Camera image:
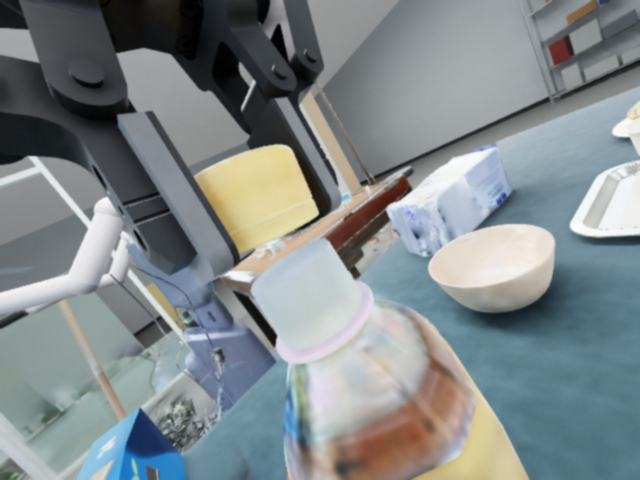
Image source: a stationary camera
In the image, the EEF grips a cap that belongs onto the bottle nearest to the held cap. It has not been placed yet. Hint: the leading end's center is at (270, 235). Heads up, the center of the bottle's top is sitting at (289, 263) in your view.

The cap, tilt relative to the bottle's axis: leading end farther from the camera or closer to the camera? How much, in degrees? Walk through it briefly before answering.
Leading end at (270, 235)
20 mm back along its center line: (239, 171)
If it were straight, that would be at (230, 175)
The difference has a component of 0.2 px farther from the camera
At about 0.63 px/mm, that's 0.2 / 0.63 = 0.3 mm
Its upper end leans asin(0.3 / 20) = 1° that way, so its leading end points closer to the camera
Final answer: 1° closer
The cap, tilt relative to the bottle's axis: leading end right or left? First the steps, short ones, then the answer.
Leading end at (270, 235)
20 mm back along its center line: (239, 171)
If it were straight, that would be at (230, 175)
The difference has a component of 10.0 px right
At about 3.58 px/mm, that's 10.0 / 3.58 = 2.8 mm
Its upper end leans asin(2.8 / 20) = 8° that way, so its leading end points left
Final answer: Left
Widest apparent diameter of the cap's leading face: 111 px
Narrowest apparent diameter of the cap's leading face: 9 px
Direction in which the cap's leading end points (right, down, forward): [0.39, 0.90, 0.18]
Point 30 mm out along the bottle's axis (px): (230, 173)
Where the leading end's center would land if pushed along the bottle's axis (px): (287, 262)
